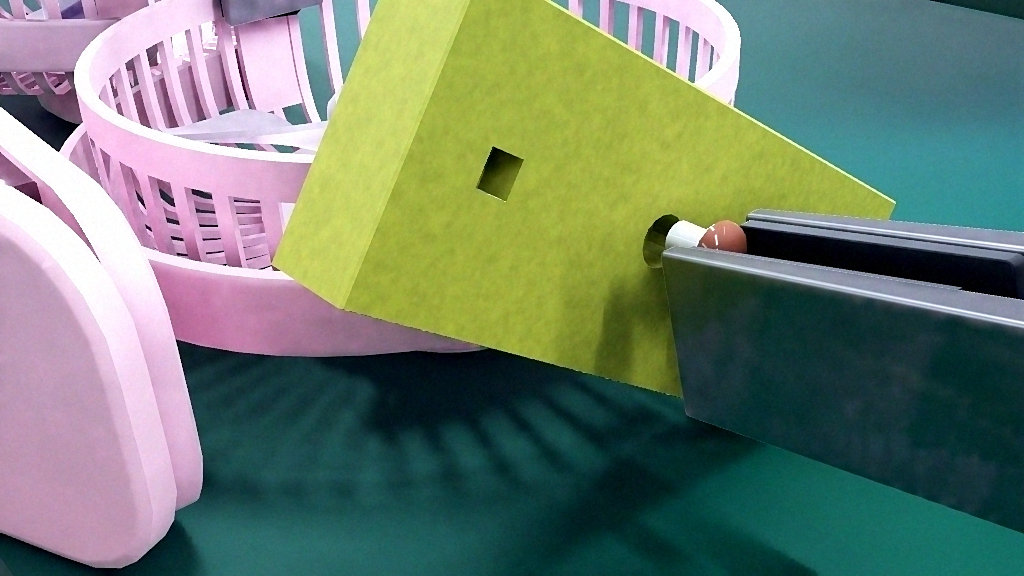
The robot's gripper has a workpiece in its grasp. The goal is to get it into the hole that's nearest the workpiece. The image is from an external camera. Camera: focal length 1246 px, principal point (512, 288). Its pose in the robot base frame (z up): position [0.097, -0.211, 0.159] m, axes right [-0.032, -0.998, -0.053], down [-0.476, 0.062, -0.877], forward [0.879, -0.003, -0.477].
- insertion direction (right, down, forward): [-0.63, -0.34, 0.70]
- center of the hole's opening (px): (662, 241)
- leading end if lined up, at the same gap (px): (676, 247)
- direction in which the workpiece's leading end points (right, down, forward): [-0.63, -0.33, 0.70]
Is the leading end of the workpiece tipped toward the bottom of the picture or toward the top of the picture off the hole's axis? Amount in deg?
0°
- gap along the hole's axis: 3 mm
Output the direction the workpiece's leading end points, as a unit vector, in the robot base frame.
[0.79, 0.61, -0.01]
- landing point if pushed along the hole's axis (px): (664, 233)
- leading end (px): (678, 239)
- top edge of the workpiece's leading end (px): (686, 221)
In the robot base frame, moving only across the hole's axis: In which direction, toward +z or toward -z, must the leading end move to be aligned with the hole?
-z
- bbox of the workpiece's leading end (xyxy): [665, 220, 692, 257]
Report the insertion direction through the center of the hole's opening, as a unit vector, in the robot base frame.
[0.79, 0.61, 0.00]
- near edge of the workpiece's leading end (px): (667, 234)
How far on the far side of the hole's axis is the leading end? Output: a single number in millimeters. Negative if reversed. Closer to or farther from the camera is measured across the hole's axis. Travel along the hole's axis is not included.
-1
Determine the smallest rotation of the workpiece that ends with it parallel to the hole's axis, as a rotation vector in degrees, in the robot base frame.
[0, 0, 0]
